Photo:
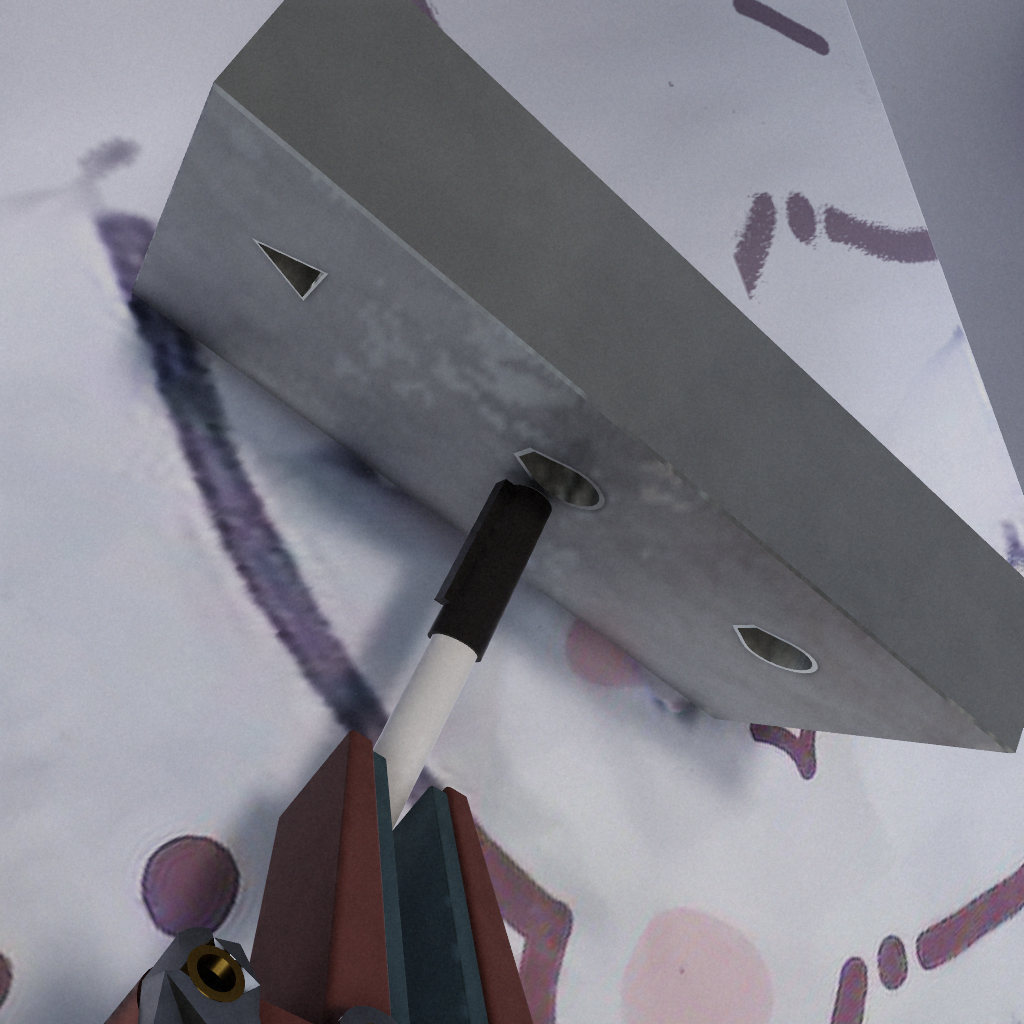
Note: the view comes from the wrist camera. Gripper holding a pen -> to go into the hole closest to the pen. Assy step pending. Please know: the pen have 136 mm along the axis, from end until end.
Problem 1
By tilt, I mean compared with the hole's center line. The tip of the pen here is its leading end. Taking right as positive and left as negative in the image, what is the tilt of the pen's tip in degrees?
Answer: -3°

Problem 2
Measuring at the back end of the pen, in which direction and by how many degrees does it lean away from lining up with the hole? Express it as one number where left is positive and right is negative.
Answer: -3°

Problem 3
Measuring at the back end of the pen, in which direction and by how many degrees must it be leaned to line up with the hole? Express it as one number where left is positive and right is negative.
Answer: +3°

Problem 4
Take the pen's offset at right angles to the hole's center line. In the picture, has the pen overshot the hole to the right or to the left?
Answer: It has overshot to the left.

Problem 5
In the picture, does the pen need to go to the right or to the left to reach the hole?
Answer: It needs to go to the right.

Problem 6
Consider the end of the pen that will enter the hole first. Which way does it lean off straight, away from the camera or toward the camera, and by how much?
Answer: Away from the camera, 5°

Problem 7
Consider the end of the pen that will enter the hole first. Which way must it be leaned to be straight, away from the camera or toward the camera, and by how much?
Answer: Toward the camera, 5°

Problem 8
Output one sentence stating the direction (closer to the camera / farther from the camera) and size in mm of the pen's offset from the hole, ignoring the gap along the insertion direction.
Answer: The pen is 9.5 mm farther from the camera.
